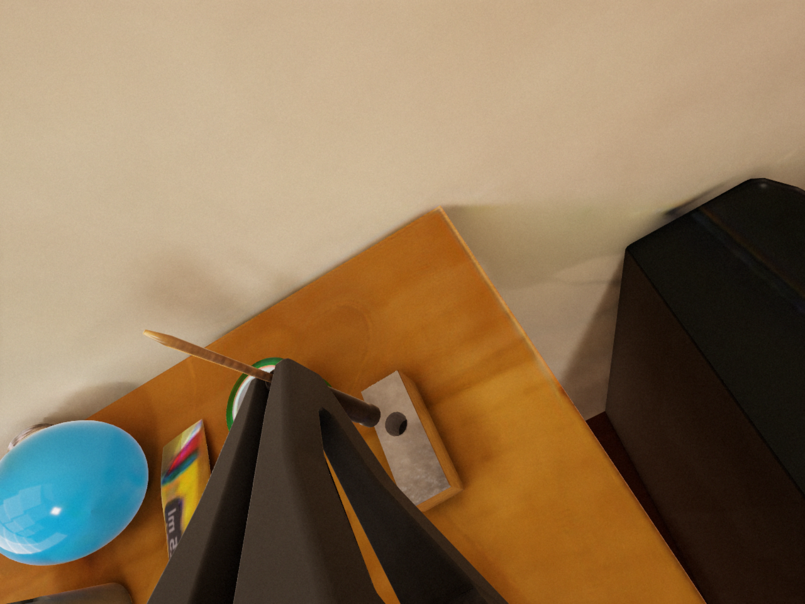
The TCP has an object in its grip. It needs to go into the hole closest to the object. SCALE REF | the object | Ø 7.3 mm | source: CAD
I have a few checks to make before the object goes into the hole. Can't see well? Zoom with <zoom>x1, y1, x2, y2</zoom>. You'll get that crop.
<zoom>330, 380, 440, 490</zoom>
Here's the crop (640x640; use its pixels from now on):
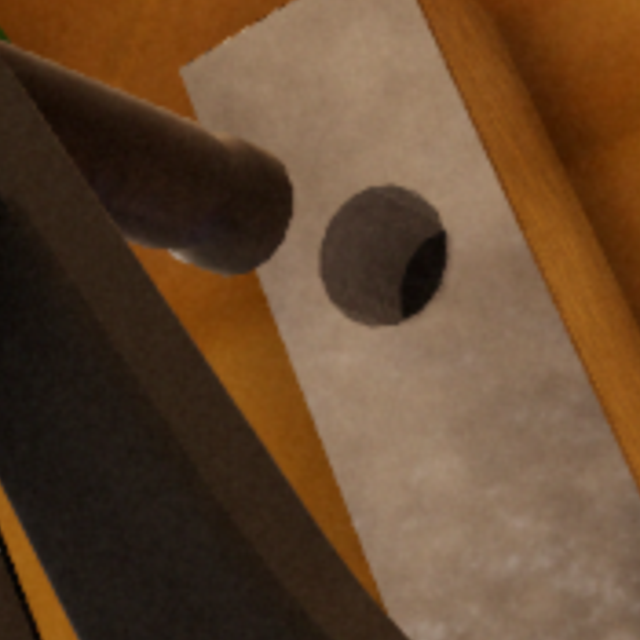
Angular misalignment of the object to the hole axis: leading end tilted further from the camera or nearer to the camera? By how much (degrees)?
Nearer, 6 degrees
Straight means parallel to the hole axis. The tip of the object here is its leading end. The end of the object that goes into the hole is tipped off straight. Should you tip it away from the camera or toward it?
away
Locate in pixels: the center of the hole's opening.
(382, 255)
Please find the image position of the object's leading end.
(244, 212)
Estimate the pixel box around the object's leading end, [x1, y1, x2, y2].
[189, 147, 299, 277]
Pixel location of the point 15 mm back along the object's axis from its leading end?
(92, 155)
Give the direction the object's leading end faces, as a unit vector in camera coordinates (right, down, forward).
[0.47, 0.41, 0.78]
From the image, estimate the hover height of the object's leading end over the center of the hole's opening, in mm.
19 mm
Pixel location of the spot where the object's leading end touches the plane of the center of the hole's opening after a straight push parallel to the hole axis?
(374, 271)
